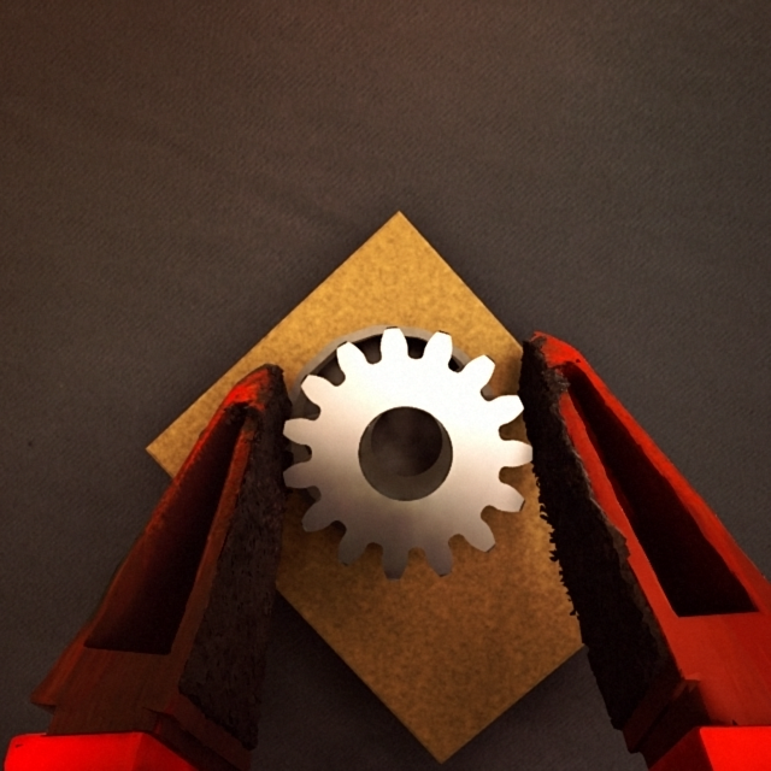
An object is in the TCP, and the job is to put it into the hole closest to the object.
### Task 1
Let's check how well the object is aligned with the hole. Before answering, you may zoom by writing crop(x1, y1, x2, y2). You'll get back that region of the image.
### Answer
crop(220, 300, 580, 660)
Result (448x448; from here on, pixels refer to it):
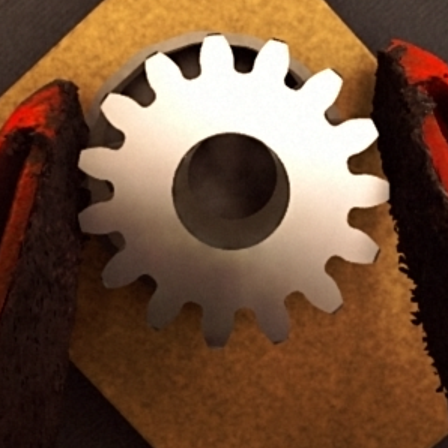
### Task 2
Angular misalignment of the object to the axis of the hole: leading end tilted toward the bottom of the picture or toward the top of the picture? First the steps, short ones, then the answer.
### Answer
Leading end at [232, 174]
20 mm back along its center line: [231, 186]
If it were straight, that would be at [233, 199]
The difference has a component of 12.3 px toward the top of the picture
At about 7.01 px/mm, that's 12.3 / 7.01 = 1.8 mm
Its rear end leans asin(1.8 / 20) = 5° that way, so its leading end points toward the bottom of the picture
Answer: Down
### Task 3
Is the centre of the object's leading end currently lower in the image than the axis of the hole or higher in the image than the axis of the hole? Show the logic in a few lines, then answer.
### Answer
Leading end at [232, 174], hole at [211, 168]
Gap along the axis ≈ 2.1 mm
Pushed straight in, it lands at [232, 172]
Its miss has a component of 4.5 px toward the bottom of the picture
Scale that way ≈ 5.72 px/mm
Offset = 4.5 / 5.72 = 0.8 mm
Answer: Lower
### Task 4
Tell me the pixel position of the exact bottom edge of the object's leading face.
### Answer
[231, 300]
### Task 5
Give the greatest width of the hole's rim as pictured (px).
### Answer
251 px
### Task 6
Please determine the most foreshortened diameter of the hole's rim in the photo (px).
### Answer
246 px
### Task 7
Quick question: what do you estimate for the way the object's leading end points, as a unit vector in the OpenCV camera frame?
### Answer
[0.05, 0.01, 1.00]
